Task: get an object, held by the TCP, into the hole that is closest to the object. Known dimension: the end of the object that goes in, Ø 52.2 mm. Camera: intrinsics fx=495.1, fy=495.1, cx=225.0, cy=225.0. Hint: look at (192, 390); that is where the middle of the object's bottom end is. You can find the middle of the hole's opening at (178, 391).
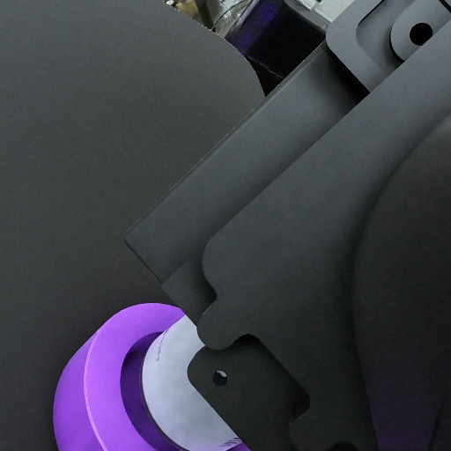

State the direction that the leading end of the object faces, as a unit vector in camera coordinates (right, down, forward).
[-0.61, 0.57, 0.55]
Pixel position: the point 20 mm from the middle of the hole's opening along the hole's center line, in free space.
(206, 370)
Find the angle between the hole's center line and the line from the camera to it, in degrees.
41
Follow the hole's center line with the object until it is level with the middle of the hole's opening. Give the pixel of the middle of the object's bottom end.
(188, 393)
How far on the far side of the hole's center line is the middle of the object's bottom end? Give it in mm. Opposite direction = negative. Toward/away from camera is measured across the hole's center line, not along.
3.6
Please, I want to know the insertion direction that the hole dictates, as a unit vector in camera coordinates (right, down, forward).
[-0.60, 0.58, 0.55]
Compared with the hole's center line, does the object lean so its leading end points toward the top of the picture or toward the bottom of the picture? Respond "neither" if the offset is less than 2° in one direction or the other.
neither
